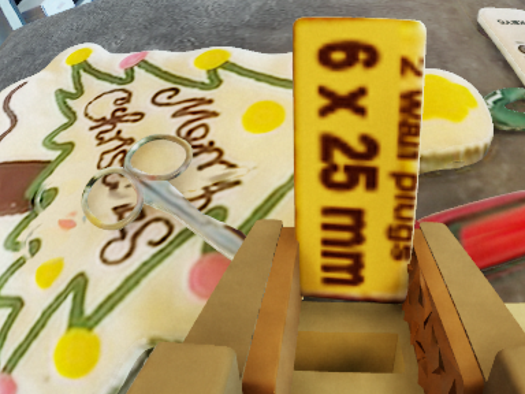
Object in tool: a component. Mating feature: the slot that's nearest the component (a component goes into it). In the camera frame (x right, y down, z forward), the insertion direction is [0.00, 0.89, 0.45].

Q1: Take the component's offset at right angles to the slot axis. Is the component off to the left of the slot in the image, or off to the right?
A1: It's off to the right.
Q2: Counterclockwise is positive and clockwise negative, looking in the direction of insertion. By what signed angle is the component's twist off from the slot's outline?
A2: -5°
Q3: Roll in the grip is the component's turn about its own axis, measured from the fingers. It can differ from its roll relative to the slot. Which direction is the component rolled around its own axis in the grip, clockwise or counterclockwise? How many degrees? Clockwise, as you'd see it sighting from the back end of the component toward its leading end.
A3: clockwise, 7 deg
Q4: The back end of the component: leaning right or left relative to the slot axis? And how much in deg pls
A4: right, 1 deg
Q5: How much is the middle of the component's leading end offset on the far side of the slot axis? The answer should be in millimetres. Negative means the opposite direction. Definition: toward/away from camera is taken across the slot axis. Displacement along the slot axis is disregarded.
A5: +11.3
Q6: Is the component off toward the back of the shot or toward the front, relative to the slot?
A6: Toward the back
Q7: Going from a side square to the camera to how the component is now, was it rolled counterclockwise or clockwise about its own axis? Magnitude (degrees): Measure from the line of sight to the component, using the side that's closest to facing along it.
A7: clockwise, 3 deg
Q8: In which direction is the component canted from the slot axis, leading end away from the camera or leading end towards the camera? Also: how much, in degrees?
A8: towards, 1 deg
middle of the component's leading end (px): (351, 291)
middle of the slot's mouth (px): (336, 351)
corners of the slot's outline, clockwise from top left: (275, 330), (399, 333), (405, 373), (266, 369)
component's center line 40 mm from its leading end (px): (361, 28)
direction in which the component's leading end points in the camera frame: [-0.01, 0.90, 0.43]
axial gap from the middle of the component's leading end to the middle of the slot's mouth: 3.1 mm
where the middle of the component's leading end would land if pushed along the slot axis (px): (350, 306)
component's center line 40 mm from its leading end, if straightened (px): (358, 27)
